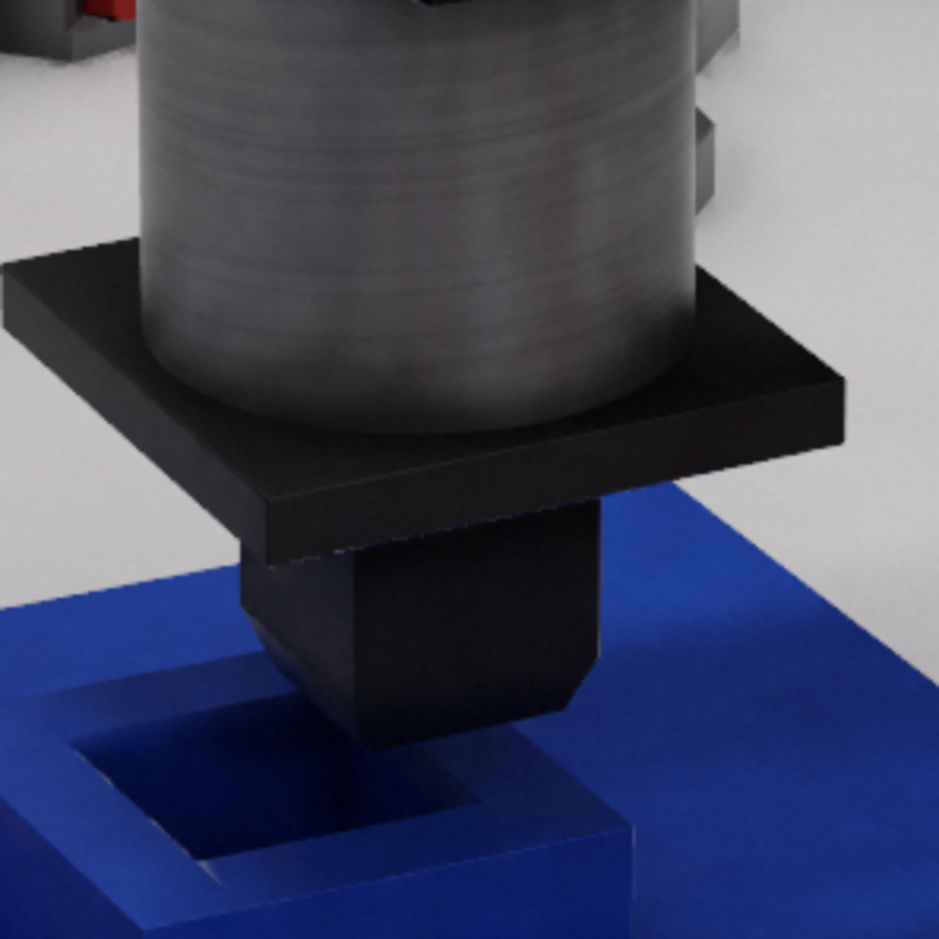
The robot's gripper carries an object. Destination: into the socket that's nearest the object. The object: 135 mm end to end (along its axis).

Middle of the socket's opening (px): (272, 770)
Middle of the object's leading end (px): (419, 690)
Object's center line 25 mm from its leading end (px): (418, 381)
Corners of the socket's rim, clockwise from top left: (70, 740), (340, 685), (477, 799), (201, 858)
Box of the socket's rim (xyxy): [70, 685, 477, 858]
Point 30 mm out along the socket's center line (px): (274, 397)
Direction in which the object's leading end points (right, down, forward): [-0.01, 0.92, 0.40]
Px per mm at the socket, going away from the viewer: 5.7
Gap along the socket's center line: 7.6 mm
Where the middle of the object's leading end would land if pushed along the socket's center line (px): (418, 784)
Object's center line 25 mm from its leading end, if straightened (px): (423, 377)
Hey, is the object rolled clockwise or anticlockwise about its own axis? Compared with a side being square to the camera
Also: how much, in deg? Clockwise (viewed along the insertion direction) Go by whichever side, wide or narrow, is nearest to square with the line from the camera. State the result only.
26° anticlockwise
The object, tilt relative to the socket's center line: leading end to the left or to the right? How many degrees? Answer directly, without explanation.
1° right
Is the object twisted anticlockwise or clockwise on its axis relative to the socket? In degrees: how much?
1° clockwise
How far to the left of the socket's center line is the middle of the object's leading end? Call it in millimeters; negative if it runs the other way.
-10.8
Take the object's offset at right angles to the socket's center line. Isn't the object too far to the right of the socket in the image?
Yes
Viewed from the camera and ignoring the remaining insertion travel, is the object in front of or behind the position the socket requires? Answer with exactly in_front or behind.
in_front
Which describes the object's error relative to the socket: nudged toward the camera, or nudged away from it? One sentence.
It's nudged toward the camera.
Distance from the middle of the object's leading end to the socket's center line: 11.1 mm
